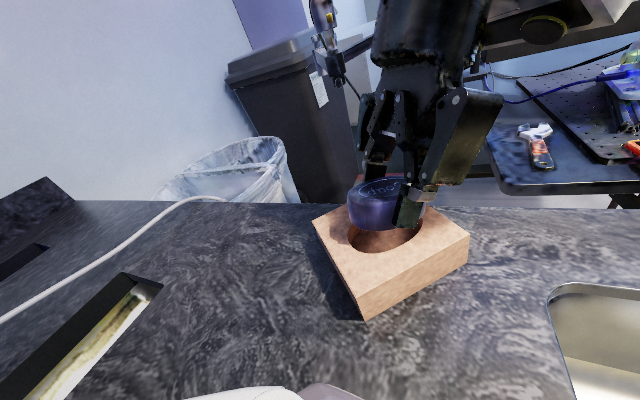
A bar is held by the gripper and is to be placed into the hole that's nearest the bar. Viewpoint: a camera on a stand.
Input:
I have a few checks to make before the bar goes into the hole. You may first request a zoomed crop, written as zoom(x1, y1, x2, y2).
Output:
zoom(310, 140, 450, 280)
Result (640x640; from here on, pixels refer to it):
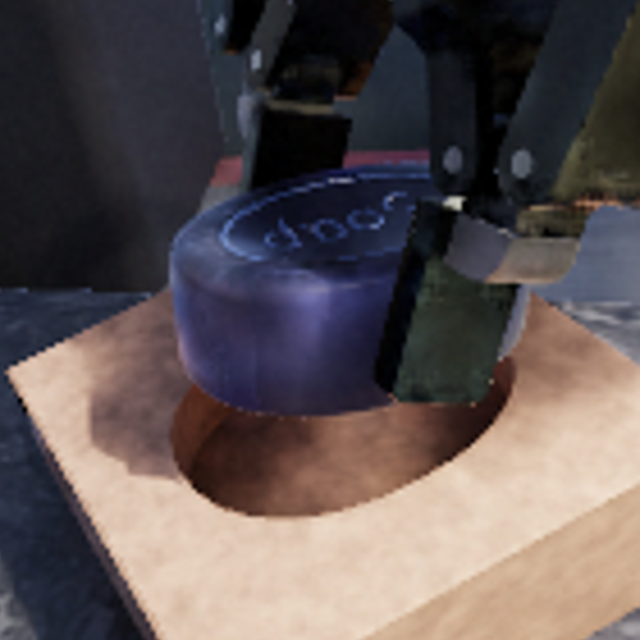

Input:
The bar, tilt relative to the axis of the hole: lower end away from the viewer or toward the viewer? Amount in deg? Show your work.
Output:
If it were straight, the bar would be seen about 47° from end-on
It's seen about 59° from end-on
Its top leans 59 - 47 = 12° away from the viewer, so its lower end points toward the viewer
So: Toward, 12°

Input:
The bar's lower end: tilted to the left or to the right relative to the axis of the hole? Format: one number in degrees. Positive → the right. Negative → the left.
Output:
-8
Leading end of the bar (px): (349, 340)
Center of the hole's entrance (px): (337, 396)
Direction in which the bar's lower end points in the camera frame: [0.14, 0.89, 0.44]
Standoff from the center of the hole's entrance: 13.5 mm
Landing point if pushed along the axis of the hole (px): (357, 384)
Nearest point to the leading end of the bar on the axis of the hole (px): (328, 352)
